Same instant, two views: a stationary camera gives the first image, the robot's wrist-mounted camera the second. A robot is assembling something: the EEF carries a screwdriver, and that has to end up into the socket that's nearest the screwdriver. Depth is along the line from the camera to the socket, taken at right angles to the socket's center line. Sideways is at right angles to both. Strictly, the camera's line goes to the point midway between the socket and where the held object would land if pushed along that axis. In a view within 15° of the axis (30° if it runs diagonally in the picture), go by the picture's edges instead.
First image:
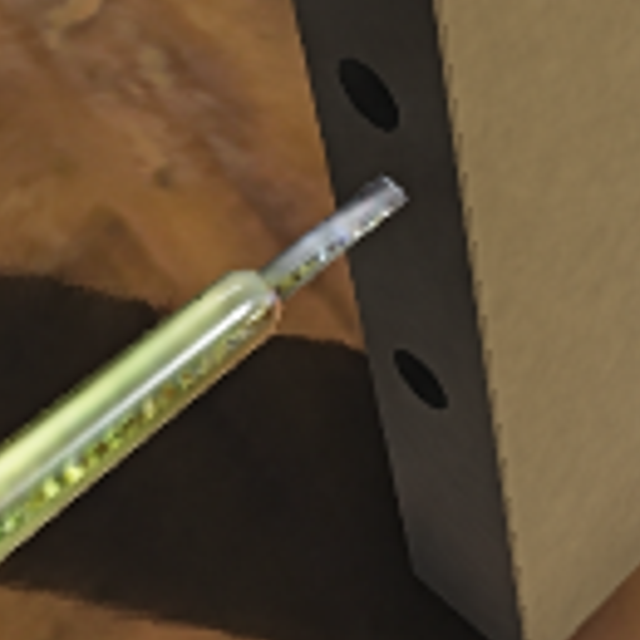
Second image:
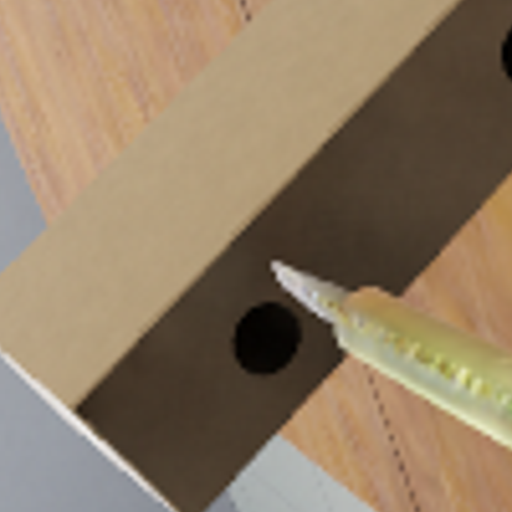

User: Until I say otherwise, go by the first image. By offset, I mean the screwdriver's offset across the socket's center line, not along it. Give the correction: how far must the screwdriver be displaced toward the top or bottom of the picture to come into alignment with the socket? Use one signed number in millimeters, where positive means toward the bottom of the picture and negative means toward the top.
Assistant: -7 mm
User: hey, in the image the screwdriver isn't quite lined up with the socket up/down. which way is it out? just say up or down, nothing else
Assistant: down
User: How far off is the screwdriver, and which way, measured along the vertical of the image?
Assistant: 7 mm toward the bottom
